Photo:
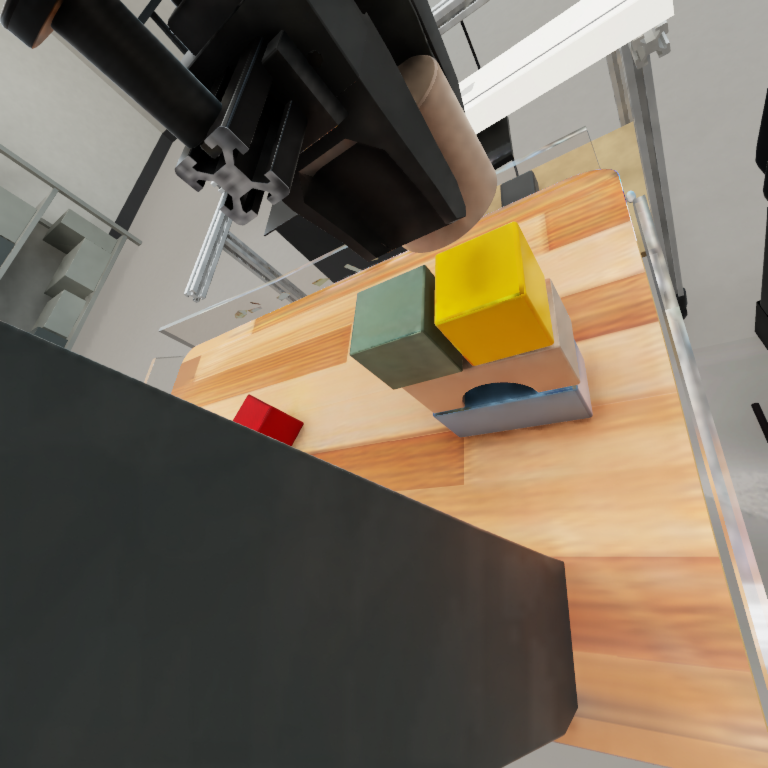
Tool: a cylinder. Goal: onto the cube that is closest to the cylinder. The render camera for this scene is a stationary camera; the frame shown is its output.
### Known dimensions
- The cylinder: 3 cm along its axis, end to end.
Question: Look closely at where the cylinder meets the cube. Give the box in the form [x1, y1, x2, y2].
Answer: [330, 130, 590, 390]
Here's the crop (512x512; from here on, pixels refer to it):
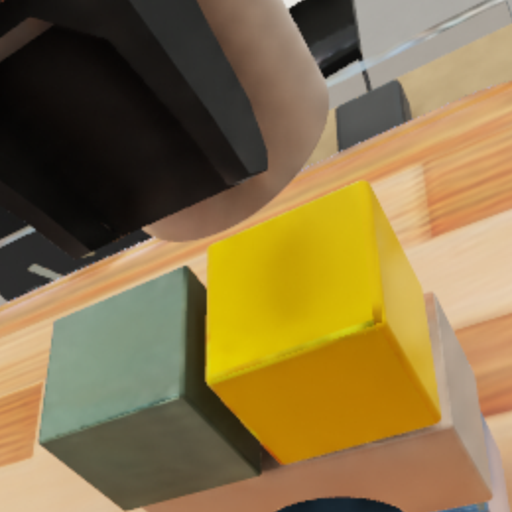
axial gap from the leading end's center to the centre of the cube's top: 25 mm
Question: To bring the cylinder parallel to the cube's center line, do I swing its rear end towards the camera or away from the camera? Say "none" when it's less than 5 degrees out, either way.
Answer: none
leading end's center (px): [226, 153]
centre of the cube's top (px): [283, 278]
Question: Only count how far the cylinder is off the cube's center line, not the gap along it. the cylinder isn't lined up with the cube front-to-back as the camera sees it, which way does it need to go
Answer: back, away from the camera
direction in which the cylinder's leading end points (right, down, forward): [0.58, 0.42, 0.70]
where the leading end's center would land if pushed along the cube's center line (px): [303, 270]
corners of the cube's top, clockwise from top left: [203, 244], [366, 172], [384, 321], [202, 384]
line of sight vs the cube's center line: 48 degrees
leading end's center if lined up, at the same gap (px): [205, 164]
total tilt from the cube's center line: 1 degree
